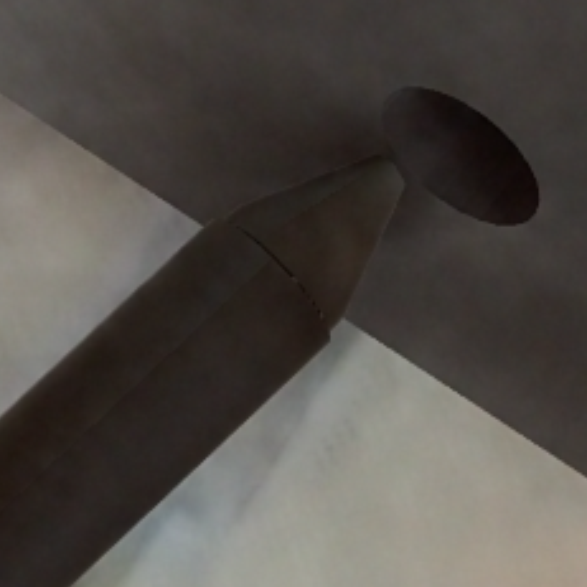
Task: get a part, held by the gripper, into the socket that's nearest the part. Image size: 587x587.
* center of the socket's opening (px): (459, 157)
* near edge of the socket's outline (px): (490, 120)
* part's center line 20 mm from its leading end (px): (193, 353)
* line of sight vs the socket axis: 61 degrees
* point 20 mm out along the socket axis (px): (294, 358)
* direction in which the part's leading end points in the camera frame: [0.72, -0.67, 0.14]
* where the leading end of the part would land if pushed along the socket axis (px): (406, 151)
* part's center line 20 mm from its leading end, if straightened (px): (229, 363)
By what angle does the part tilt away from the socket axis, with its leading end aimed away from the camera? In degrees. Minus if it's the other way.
-13
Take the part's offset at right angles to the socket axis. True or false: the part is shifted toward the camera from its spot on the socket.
False
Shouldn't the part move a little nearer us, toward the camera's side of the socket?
Yes
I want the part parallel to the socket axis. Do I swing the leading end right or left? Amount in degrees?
7 degrees left
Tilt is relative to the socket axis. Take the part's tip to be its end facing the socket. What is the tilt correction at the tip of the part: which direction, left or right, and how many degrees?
Left, 7°
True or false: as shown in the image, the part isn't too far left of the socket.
False
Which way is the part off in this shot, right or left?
It's off to the left.
